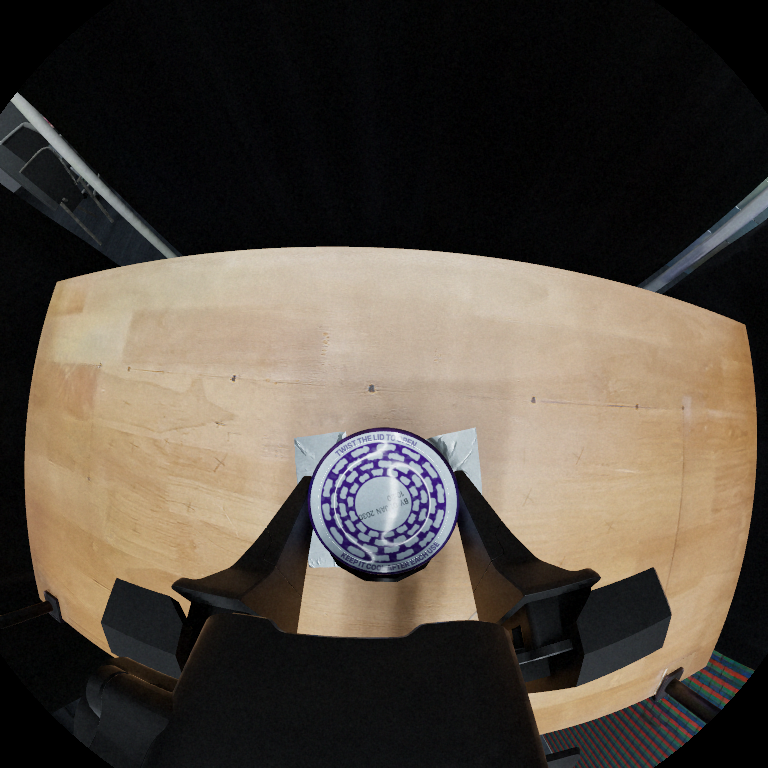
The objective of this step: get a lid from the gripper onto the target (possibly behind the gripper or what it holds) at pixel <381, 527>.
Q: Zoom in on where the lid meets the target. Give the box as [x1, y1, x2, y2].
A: [290, 350, 570, 630]
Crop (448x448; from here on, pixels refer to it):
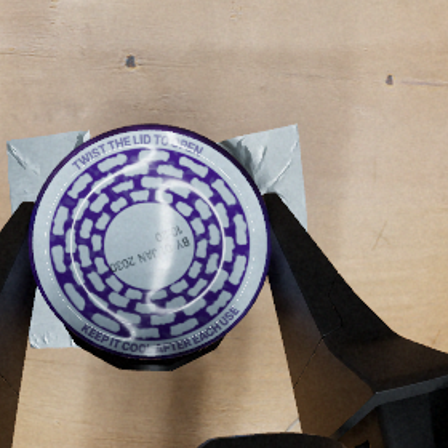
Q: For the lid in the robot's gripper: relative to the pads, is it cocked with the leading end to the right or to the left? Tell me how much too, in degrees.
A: 0°
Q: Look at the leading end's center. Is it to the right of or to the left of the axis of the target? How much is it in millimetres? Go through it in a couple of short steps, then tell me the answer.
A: Leading end at (150, 241), target at (146, 284)
Gap along the axis ≈ 7.1 mm
Pushed straight on, it lands at (151, 237)
Its miss has a component of 4.6 px to the right
Scale that way ≈ 3.4 px/mm
Offset = 4.6 / 3.4 = 1.4 mm
Answer: Right, 1.4 mm
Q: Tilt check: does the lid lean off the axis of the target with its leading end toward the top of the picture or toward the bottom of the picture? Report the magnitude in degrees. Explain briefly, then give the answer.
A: Leading end at (150, 241)
10 mm back along its center line: (148, 247)
If it were straight, that would be at (148, 248)
The difference has a component of 0.7 px toward the top of the picture
At about 3.68 px/mm, that's 0.7 / 3.68 = 0.2 mm
Its back end leans asin(0.2 / 10) = 1° that way, so its leading end points toward the bottom of the picture
Answer: Down, 1°
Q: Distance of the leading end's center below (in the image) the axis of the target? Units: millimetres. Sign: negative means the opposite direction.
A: -14.6
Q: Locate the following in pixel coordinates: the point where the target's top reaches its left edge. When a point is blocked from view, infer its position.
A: (47, 280)
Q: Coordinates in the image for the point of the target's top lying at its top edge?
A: (146, 186)
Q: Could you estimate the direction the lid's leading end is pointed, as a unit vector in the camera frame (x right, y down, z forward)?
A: [0.03, 0.19, 0.98]
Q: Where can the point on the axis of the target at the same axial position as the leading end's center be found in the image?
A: (145, 290)
